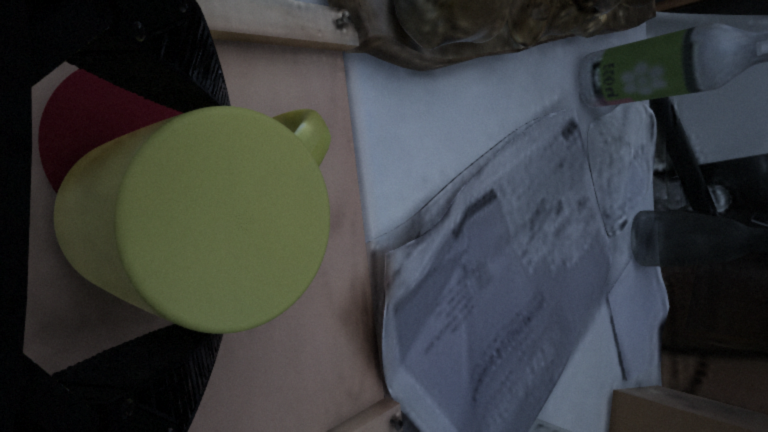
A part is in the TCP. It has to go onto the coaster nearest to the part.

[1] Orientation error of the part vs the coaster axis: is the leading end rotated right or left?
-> left
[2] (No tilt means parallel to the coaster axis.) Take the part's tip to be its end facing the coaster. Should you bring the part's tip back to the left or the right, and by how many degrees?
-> The right, 3.2°
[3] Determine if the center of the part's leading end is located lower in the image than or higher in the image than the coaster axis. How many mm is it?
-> lower, 34 mm
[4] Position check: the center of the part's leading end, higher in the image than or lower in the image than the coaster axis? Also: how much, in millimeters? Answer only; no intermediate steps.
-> lower, 34 mm
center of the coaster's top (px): (152, 149)
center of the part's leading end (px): (149, 216)
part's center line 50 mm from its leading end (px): (191, 219)
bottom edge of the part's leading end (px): (150, 294)
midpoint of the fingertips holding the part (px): (230, 218)
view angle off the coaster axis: 16.2°
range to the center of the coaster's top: 25.8 cm
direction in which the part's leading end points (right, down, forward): [-0.71, -0.02, 0.70]
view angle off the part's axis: 17.9°
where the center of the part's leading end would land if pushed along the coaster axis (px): (147, 216)
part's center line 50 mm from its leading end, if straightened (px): (184, 219)
